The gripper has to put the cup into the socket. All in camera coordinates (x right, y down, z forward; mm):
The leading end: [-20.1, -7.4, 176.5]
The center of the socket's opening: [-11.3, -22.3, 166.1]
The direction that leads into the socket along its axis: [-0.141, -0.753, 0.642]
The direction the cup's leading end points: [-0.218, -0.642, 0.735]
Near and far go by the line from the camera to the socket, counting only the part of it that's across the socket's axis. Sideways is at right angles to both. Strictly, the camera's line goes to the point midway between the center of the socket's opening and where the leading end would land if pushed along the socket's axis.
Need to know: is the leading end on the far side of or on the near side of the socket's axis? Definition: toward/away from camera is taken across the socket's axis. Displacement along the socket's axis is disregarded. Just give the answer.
far side

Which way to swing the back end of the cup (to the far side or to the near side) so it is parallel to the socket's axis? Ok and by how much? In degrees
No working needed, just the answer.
8 degrees to the far side

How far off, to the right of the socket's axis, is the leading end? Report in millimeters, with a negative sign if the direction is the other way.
-9.6

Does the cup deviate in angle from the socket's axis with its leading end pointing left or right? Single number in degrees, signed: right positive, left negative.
-5
